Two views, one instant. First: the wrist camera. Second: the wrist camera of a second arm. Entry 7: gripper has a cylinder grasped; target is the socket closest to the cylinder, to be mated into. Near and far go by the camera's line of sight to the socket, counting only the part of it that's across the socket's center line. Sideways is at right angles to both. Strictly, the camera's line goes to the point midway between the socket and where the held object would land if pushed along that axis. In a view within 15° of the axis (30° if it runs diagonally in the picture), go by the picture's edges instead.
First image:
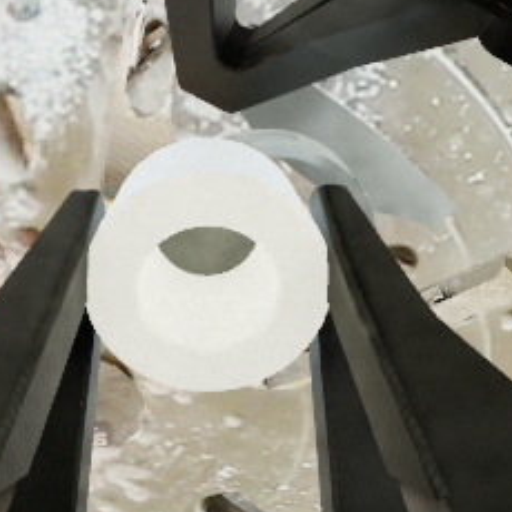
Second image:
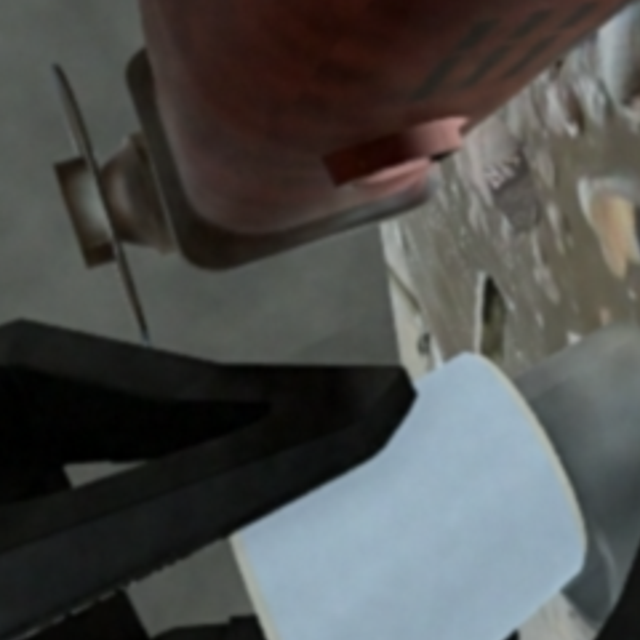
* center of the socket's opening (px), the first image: [272, 245]
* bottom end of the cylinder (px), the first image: [206, 226]
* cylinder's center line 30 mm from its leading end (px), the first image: [207, 286]
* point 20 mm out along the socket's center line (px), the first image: [278, 284]
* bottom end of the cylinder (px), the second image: [525, 452]
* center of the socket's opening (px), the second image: [547, 509]
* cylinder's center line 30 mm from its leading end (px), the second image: [299, 617]
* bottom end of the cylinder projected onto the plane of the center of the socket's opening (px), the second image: [535, 445]
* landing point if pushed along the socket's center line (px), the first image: [207, 224]

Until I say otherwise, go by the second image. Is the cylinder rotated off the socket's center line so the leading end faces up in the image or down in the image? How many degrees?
up, 3°

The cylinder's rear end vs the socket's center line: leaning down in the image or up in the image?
down

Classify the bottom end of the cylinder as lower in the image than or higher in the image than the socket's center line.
higher

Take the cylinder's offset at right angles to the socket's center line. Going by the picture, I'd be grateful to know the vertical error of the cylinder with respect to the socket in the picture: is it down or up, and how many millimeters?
Up, 8.6 mm

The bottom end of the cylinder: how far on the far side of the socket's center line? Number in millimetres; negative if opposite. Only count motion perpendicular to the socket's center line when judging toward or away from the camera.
-9.8

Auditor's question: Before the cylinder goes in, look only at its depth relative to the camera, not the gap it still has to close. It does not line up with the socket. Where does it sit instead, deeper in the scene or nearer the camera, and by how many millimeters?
Nearer the camera, 9.8 mm

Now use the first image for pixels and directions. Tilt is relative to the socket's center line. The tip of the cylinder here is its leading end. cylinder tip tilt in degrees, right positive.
-3

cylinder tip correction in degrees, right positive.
3

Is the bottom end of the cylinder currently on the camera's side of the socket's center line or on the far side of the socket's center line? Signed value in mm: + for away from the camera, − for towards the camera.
-4.3
